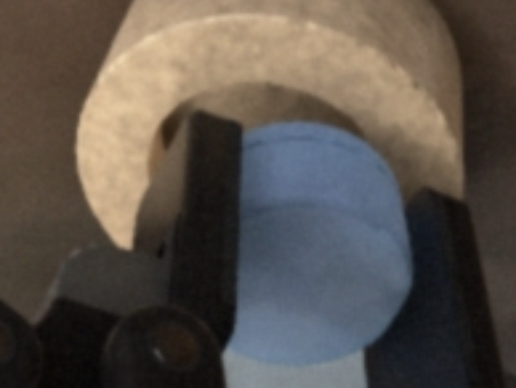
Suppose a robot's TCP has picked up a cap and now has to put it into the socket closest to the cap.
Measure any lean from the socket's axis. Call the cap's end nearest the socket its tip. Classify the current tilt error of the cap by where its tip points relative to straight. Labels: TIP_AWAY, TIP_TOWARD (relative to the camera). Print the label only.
TIP_AWAY
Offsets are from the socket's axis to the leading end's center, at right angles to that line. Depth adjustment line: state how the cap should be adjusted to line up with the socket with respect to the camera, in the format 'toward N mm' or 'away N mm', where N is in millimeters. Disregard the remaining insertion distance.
away 2.6 mm
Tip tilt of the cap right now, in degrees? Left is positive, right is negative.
+9°
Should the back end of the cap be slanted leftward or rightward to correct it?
It should be slanted leftward.
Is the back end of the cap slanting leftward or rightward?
It slants rightward.
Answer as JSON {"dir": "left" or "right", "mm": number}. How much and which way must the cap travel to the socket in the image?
{"dir": "left", "mm": 4.8}
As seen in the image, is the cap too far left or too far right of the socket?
Too far right
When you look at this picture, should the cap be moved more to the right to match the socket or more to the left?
left
